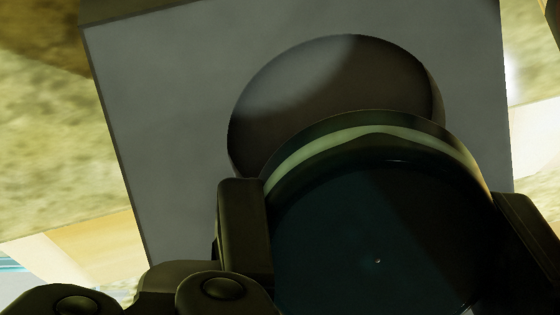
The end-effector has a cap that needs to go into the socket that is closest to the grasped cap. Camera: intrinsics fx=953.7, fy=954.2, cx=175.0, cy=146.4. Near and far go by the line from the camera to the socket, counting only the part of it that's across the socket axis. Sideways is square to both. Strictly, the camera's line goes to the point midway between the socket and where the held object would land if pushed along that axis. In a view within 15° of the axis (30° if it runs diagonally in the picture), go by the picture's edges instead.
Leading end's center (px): x=366, y=209
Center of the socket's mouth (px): x=336, y=137
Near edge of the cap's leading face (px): x=324, y=117
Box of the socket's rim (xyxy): [227, 34, 445, 229]
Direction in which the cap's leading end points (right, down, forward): [0.05, -0.51, 0.86]
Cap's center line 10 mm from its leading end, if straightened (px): x=380, y=240
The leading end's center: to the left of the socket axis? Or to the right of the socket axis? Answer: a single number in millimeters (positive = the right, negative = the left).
-0.4
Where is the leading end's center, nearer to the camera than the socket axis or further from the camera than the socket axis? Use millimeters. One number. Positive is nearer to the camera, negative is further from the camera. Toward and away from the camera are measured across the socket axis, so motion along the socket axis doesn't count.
0.7
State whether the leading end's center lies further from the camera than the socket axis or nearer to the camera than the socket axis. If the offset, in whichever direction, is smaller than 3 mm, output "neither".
neither
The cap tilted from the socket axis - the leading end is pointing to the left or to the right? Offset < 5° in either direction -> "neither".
Right
